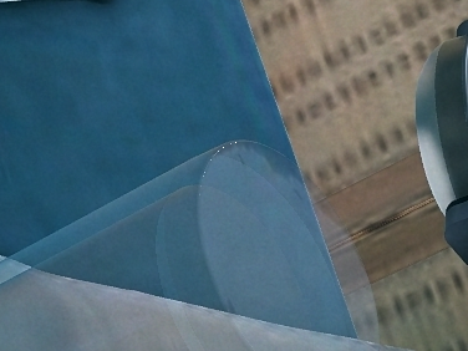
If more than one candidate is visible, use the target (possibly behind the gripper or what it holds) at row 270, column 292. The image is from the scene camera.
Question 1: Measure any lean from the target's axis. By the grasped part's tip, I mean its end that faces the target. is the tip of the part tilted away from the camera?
no
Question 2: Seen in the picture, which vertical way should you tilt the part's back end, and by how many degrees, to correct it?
Up, 14.9°
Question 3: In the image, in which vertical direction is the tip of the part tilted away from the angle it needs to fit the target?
Up
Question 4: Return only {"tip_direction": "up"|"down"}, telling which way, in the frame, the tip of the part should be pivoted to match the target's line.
{"tip_direction": "down"}
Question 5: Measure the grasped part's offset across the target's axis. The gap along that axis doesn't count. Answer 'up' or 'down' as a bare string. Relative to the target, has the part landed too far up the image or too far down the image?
up
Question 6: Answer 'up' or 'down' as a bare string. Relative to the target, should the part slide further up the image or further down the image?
down
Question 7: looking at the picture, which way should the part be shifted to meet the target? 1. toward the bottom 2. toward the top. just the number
1
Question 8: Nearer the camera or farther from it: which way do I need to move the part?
Nearer the camera.
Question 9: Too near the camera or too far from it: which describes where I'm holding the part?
Too far from it.
